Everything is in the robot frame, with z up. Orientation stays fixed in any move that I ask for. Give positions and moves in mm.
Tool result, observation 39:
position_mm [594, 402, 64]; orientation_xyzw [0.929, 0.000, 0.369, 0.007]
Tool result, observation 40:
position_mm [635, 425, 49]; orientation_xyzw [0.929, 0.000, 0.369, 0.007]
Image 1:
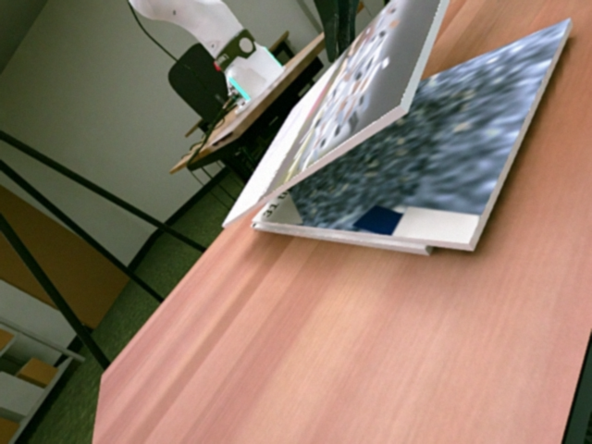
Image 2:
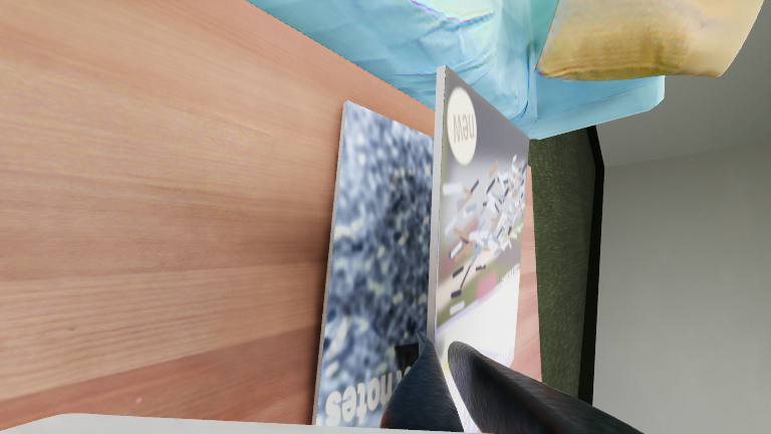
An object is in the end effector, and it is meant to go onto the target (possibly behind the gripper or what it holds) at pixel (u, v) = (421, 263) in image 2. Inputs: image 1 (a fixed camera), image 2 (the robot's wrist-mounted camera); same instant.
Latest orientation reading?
[0.929, 0.000, 0.369, 0.007]
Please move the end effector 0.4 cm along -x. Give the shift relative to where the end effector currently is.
[-4, 0, 0]
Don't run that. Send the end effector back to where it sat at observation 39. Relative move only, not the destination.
[-41, -23, 15]
